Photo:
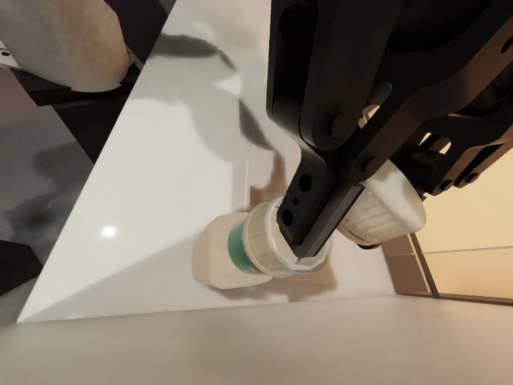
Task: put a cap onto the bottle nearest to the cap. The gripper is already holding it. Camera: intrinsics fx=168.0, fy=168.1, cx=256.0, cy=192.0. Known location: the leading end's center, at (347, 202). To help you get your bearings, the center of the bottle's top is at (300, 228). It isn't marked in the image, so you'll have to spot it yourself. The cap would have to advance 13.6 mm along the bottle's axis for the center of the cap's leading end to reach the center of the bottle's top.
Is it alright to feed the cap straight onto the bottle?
Not yet. Swing the cap's rear end 6° down in the image and 4° towards the camera, pivoting on its leading end. Move the cap 4.1 mm down in the image and 21.8 mm towards the camera. Then slide it straight on.
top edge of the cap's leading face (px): (325, 166)
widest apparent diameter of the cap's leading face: 92 px
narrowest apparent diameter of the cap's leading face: 45 px
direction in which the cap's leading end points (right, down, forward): [-0.44, 0.48, 0.76]
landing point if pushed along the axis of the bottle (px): (326, 210)
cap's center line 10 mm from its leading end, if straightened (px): (368, 194)
